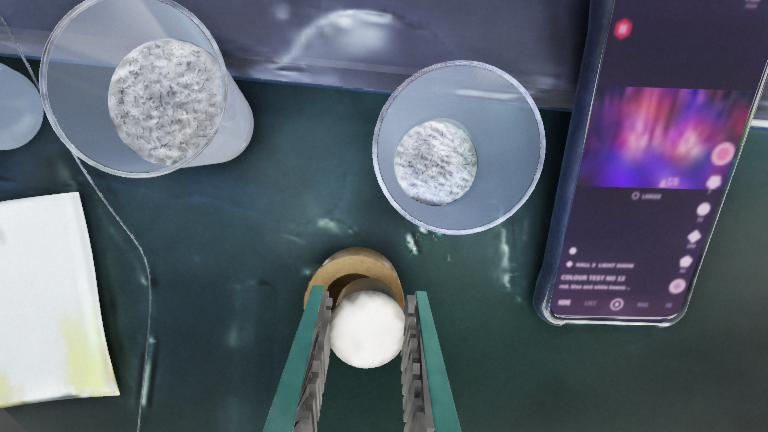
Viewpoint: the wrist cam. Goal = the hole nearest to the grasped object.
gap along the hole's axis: 3.2 mm
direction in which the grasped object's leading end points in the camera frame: [-0.05, -0.09, 0.99]
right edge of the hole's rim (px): [386, 308]
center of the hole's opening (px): [354, 305]
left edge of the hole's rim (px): [322, 301]
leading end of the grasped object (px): [367, 307]
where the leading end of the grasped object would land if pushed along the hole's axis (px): [367, 304]
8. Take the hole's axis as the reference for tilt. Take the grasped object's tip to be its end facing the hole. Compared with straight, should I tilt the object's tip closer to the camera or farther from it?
Farther from the camera.
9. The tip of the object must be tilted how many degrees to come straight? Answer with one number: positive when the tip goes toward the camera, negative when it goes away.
-2.8°
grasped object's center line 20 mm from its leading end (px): [367, 328]
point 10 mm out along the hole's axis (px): [352, 313]
